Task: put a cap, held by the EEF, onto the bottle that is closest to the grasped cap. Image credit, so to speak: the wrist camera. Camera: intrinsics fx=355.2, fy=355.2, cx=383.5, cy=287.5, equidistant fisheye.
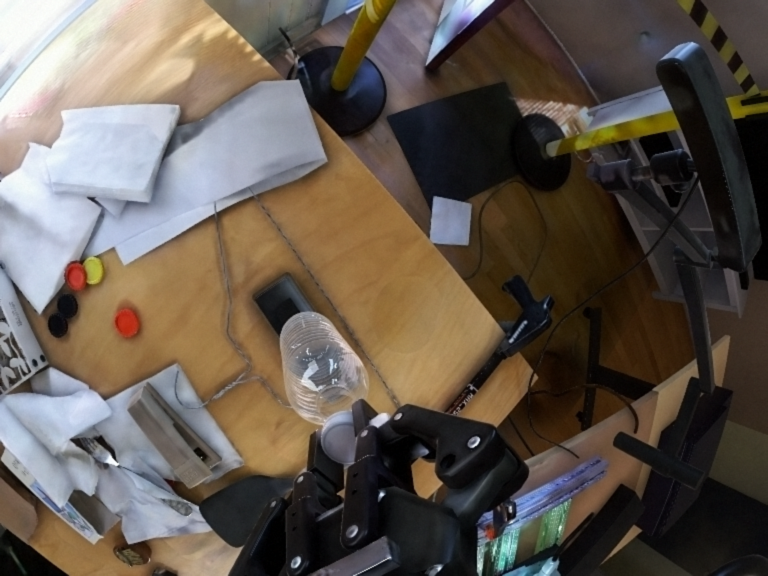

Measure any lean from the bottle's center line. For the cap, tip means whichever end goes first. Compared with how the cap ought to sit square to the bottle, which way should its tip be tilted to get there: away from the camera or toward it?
Toward it

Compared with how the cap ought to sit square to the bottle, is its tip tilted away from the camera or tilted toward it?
Away from the camera

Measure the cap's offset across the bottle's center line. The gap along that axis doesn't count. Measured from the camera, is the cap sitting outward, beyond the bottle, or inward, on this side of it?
Outward

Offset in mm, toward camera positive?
-2.0 mm

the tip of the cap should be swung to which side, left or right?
left

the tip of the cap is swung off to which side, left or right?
right
